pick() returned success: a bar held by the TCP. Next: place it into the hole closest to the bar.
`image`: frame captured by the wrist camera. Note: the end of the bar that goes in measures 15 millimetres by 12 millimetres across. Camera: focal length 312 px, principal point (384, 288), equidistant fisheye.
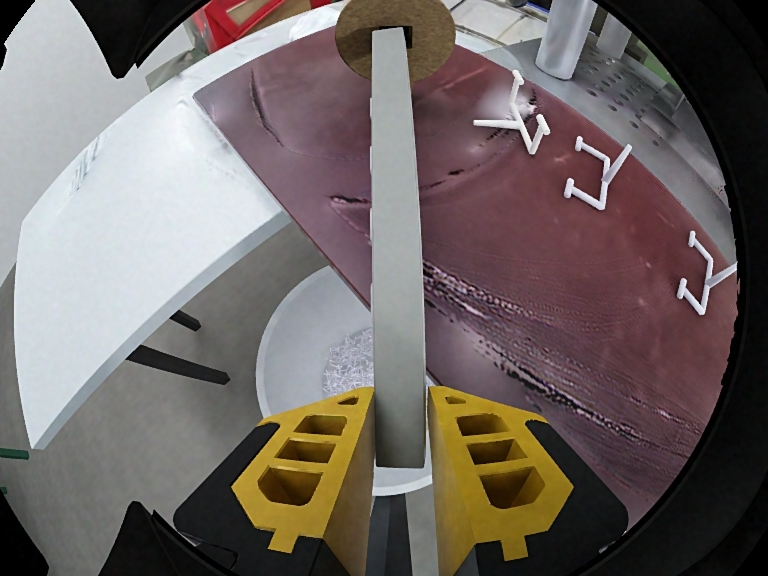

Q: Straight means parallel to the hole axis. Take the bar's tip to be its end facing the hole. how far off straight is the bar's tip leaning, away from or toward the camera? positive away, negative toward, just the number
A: -12.8°
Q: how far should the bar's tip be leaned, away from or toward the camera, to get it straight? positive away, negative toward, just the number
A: +12.8°
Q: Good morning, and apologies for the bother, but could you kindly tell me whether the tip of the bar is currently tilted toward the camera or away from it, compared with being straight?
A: Toward
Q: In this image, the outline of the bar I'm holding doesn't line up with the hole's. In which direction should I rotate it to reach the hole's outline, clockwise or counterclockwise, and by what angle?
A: Clockwise, 8.3°.
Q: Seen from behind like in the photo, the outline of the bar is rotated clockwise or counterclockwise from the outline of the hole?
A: counterclockwise
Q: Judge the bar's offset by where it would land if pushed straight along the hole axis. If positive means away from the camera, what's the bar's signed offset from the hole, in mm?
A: -4 mm
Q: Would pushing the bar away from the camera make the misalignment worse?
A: No
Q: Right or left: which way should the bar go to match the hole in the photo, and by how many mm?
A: Right, 3 mm
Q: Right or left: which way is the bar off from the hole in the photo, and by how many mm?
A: Left, 3 mm
